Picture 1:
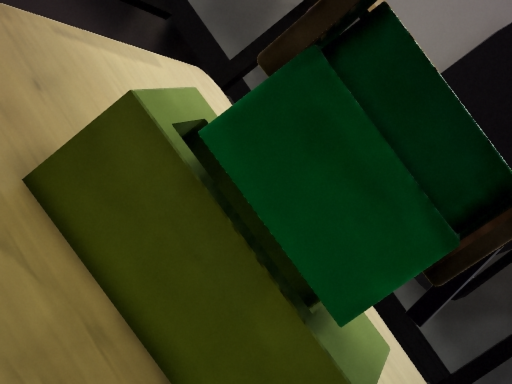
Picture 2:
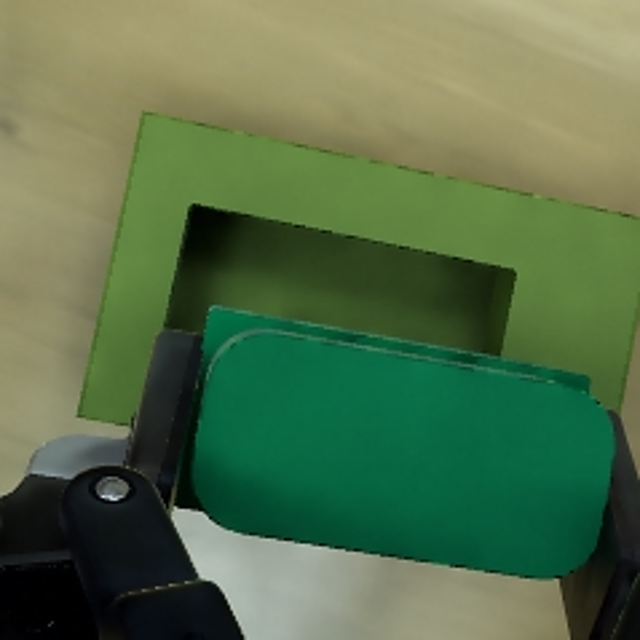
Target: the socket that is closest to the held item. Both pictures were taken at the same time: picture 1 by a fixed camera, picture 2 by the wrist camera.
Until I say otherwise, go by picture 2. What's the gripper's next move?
Tilt the held item's back end 2 degrees toward the bottom of the picture, pivoting on its leading end. Shift the held item 3.2 mm to the left and 17.1 mm toward the top of the picture. Then push it straight in.
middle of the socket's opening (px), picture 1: [256, 211]
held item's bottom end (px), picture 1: [278, 222]
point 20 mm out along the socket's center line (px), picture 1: [310, 170]
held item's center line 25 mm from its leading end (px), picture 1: [352, 168]
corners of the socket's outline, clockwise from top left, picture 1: [171, 123], [205, 118], [333, 291], [314, 316]
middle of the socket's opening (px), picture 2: [339, 322]
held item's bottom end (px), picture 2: [359, 415]
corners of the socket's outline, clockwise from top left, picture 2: [189, 202], [517, 269], [484, 439], [152, 377]
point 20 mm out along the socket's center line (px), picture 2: [348, 329]
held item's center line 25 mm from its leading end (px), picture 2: [377, 430]
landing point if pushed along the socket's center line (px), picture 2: [355, 410]
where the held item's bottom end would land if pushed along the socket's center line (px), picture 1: [257, 238]
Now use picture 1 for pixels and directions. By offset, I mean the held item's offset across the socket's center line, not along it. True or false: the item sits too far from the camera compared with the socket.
False
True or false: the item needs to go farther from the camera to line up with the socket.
True
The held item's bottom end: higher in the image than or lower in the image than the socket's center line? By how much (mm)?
6.1 mm lower
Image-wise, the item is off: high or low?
Low
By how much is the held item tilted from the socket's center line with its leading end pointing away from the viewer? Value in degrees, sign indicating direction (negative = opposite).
-2
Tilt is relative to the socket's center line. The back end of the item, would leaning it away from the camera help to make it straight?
No
